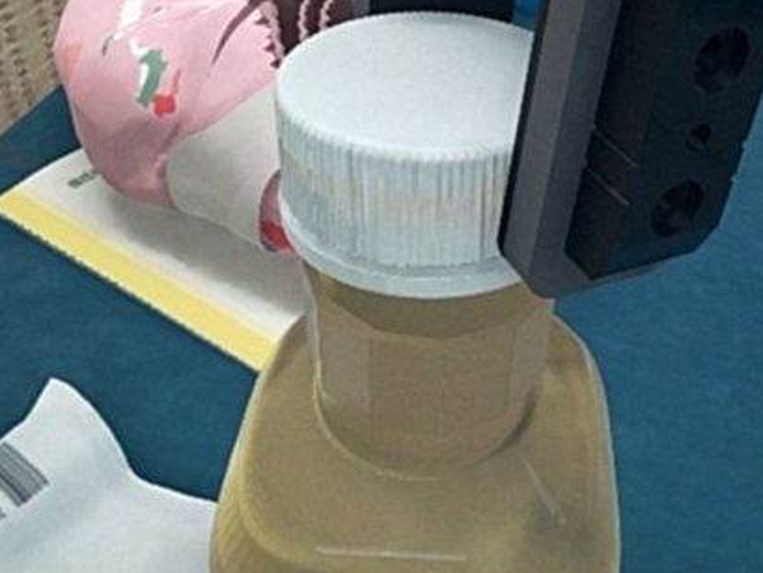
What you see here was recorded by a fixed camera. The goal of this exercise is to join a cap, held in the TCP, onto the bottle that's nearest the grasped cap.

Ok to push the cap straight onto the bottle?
Not yet. Tilt the cap's back end 2.7 degrees toward the viewer, pivoting on its bottom. Shift the cap 6 mm toward the viewer. Then guide it straight on.
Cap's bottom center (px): (432,198)
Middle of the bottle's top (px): (434,250)
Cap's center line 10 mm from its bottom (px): (433,132)
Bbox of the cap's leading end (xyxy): [280, 123, 578, 299]
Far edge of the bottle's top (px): (437,172)
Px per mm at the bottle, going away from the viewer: 5.4
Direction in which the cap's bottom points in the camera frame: [-0.07, 0.85, 0.53]
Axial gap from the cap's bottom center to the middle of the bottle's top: 4 mm
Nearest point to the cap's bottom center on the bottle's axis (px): (435,227)
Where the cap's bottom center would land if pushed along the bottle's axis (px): (432,220)
